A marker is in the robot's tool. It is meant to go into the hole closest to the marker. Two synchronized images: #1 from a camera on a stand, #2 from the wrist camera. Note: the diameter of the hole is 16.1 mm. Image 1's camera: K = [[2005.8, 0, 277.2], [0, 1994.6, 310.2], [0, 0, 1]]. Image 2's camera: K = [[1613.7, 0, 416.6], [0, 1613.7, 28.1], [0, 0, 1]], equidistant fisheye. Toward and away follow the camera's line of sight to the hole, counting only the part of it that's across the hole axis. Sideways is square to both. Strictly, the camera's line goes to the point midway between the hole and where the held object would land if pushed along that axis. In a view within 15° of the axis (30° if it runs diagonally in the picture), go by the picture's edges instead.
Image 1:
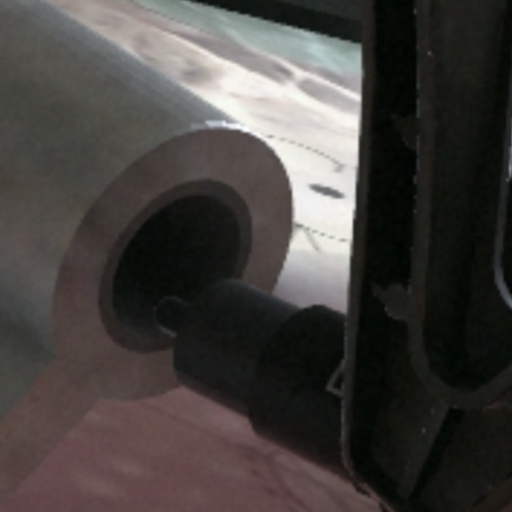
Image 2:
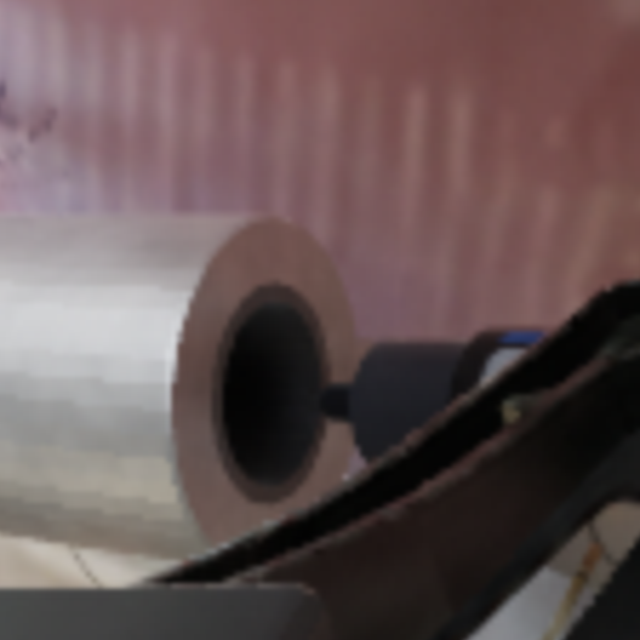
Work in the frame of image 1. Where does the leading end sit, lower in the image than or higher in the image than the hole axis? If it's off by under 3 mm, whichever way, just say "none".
lower
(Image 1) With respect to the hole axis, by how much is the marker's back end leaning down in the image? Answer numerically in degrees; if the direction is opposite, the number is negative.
-9
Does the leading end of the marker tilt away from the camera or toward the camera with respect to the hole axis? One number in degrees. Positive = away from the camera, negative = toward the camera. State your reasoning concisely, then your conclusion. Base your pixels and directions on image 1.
If it were straight, the marker would be seen about 50° from end-on
It's seen about 52° from end-on
Its back end leans 52 - 50 = 2° away from the camera, so its leading end points toward the camera
So: -2
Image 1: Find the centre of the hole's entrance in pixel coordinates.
x=177, y=267
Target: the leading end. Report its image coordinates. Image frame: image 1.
x=158, y=308
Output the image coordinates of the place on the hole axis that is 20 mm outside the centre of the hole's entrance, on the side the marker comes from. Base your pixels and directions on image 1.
x=310, y=363
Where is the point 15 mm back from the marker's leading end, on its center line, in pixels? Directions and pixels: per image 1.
x=272, y=363
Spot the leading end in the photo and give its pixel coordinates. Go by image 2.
x=322, y=401
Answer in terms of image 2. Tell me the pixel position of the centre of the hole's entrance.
x=274, y=394
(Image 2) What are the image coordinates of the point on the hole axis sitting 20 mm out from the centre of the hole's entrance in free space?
x=487, y=405
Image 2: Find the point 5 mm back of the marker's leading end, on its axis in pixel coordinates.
x=367, y=404
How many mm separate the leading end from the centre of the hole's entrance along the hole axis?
2.2 mm
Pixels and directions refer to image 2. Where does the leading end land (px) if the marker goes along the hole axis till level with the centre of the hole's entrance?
x=301, y=400
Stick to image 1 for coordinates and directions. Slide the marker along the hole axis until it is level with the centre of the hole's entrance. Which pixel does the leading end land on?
x=144, y=298
